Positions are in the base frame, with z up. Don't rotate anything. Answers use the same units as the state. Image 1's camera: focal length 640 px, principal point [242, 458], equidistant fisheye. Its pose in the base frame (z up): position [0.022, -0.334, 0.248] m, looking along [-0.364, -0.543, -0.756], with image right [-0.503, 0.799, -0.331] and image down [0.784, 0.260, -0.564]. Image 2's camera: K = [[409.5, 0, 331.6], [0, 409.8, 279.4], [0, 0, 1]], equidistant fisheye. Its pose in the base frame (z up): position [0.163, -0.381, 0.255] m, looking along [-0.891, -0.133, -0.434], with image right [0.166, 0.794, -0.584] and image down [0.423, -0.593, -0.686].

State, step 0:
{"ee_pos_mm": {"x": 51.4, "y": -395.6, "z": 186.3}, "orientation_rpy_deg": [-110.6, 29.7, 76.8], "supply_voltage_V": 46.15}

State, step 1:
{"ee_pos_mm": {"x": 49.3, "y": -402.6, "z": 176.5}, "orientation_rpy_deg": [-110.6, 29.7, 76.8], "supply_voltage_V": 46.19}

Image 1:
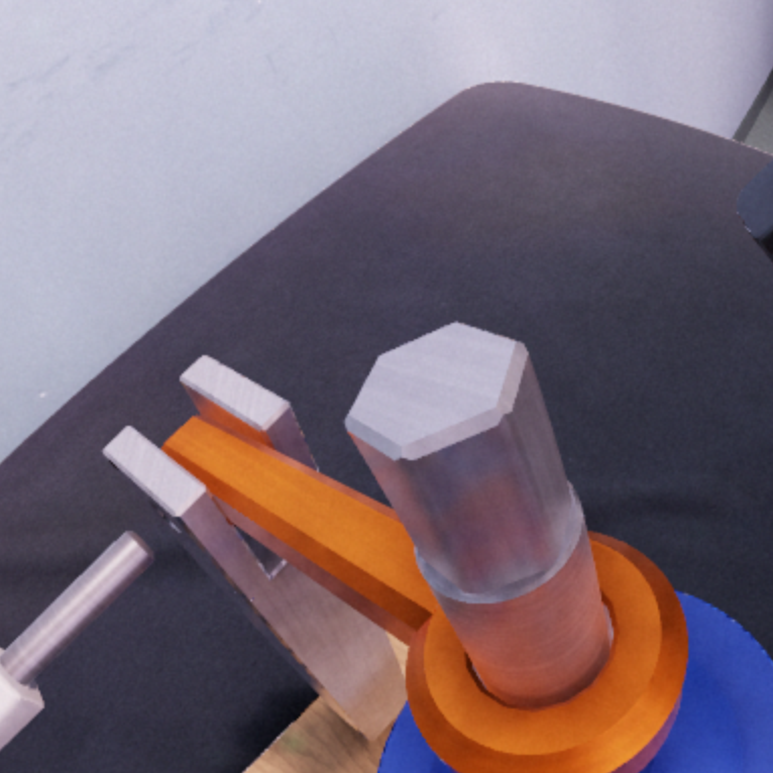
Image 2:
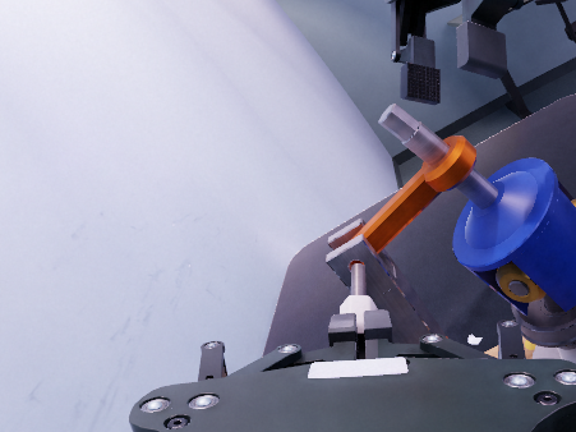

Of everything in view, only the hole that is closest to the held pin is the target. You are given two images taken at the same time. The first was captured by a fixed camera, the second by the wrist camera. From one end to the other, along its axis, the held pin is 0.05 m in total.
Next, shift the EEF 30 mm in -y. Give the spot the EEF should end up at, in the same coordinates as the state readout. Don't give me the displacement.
{"x": 49.3, "y": -432.6, "z": 176.5}
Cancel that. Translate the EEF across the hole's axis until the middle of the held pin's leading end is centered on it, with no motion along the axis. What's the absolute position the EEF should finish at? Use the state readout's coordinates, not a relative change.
{"x": 48.7, "y": -404.6, "z": 174.9}
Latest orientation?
[-110.6, 29.7, 76.8]
